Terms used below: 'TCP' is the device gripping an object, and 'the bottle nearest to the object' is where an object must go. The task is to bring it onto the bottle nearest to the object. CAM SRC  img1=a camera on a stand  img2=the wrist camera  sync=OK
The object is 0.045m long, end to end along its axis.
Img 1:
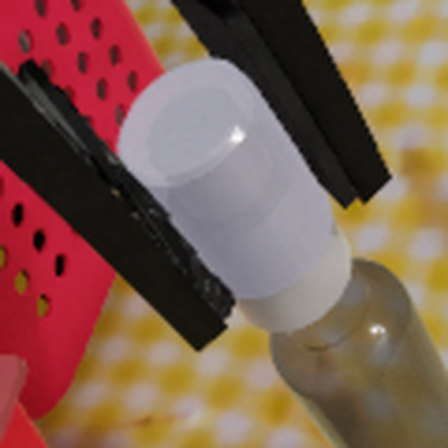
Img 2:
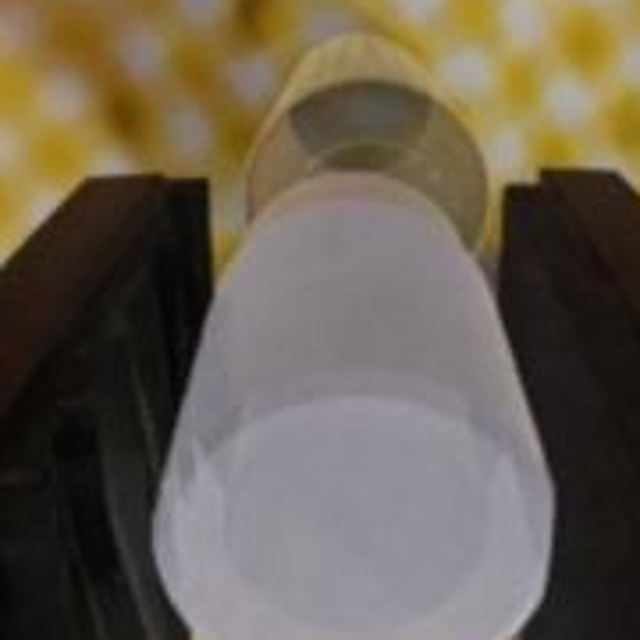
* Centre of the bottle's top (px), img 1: [324, 304]
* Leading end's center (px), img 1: [292, 274]
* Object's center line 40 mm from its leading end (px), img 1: [196, 136]
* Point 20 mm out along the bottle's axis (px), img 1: [284, 243]
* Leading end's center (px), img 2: [351, 284]
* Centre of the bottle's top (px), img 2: [369, 220]
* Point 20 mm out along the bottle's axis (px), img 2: [373, 274]
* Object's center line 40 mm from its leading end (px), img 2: [356, 515]
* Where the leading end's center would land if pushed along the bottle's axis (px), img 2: [351, 241]
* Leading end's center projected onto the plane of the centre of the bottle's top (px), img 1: [323, 319]
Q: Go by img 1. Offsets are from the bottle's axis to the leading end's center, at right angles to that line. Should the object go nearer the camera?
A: No
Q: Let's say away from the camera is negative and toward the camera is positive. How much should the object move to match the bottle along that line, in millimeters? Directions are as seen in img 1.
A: -3 mm
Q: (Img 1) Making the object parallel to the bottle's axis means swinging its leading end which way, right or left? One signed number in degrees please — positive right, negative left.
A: 0
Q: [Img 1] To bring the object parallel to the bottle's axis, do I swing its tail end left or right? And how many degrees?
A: 0°
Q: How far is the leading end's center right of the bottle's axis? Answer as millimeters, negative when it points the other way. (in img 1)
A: -2
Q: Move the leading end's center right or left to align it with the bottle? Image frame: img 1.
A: Right
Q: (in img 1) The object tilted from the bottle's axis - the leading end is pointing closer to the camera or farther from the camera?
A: Farther
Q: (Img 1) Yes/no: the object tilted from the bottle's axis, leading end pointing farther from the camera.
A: Yes
